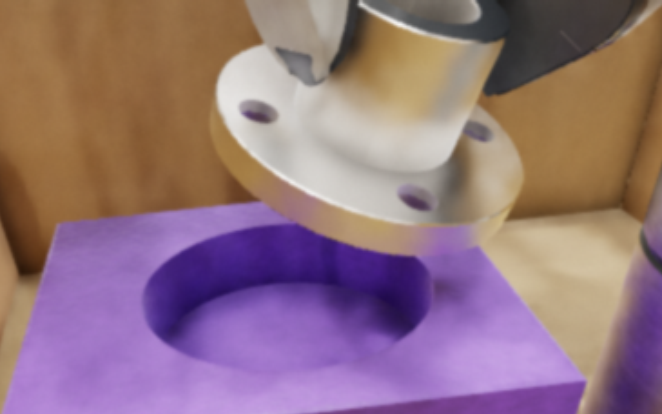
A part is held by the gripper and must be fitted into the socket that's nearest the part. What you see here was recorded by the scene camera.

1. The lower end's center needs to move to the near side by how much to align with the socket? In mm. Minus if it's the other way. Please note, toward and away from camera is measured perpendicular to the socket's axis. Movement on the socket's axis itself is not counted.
0

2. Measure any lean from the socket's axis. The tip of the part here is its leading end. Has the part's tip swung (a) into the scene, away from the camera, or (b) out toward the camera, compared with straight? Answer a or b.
a

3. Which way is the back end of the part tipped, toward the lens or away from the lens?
Toward the lens

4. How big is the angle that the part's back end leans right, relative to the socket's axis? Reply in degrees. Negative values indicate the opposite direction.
+17

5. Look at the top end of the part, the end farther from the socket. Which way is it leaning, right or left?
Right
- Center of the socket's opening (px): [285, 285]
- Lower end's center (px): [362, 154]
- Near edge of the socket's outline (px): [279, 371]
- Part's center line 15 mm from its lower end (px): [393, 69]
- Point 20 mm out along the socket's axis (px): [281, 189]
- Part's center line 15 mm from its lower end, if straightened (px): [365, 60]
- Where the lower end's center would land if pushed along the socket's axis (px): [357, 284]
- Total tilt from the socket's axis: 20 degrees
